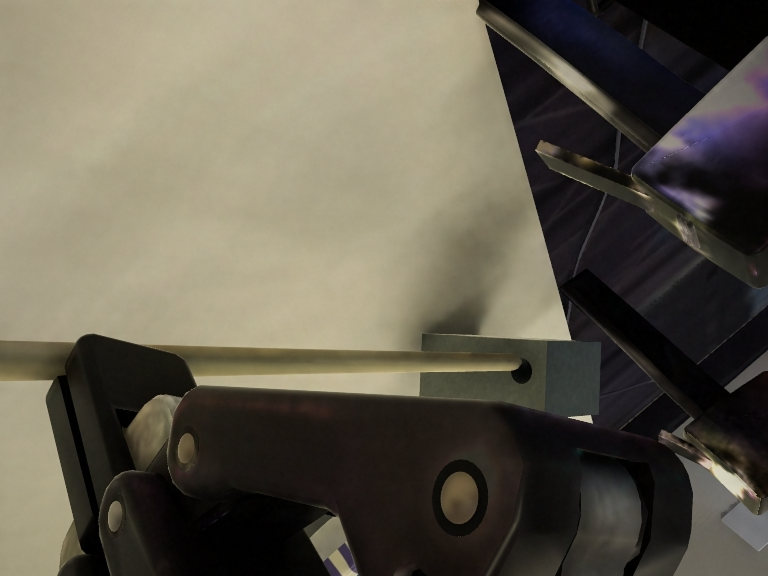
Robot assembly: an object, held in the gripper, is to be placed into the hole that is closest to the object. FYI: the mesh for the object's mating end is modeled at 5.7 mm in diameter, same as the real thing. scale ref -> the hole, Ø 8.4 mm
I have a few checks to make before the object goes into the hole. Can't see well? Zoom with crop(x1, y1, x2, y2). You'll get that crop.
crop(440, 320, 540, 420)
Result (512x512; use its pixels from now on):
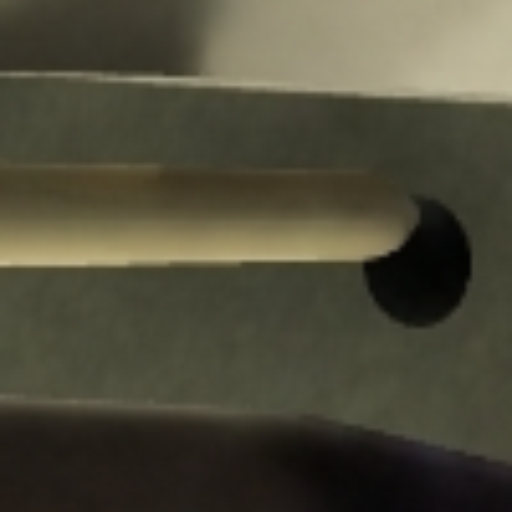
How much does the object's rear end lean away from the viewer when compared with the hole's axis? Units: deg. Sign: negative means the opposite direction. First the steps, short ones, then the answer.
If it were straight, the object would be seen about 36° from end-on
It's seen about 28° from end-on
Its rear end leans 36 - 28 = 8° toward the viewer, so its leading end points away from the viewer
Final answer: -8
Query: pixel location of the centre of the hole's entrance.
(416,261)
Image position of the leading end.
(406,215)
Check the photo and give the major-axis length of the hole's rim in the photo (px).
133
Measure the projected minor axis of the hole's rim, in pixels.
108
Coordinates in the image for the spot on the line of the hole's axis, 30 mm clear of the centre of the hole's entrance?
(120,266)
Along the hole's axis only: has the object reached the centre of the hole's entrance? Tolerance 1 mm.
yes
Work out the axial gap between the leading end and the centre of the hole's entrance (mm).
0.7
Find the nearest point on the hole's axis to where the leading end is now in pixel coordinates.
(410,261)
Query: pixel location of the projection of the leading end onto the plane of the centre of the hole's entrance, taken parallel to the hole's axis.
(412,215)
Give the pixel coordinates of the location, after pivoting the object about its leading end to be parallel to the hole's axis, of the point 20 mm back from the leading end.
(213,216)
